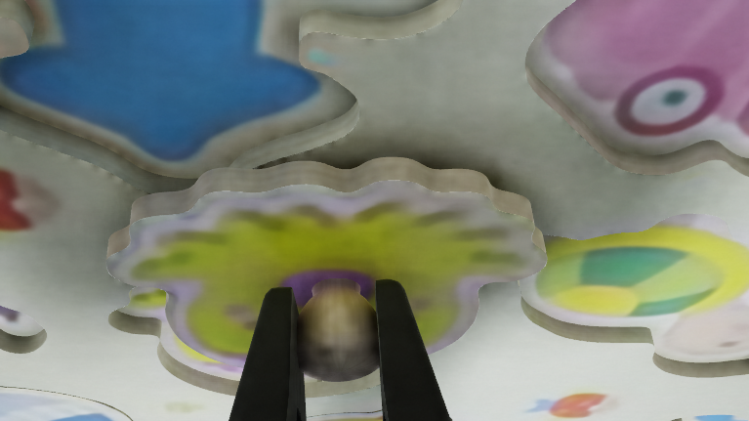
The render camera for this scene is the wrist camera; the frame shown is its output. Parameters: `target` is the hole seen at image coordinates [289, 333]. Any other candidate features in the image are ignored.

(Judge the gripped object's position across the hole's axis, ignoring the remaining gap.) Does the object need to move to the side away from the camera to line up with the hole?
Yes

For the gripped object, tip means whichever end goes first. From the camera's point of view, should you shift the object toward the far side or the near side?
The far side

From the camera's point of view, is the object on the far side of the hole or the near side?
The near side

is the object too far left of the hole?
no

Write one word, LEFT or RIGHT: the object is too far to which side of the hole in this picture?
RIGHT

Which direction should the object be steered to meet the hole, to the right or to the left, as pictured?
It should be steered to the left.
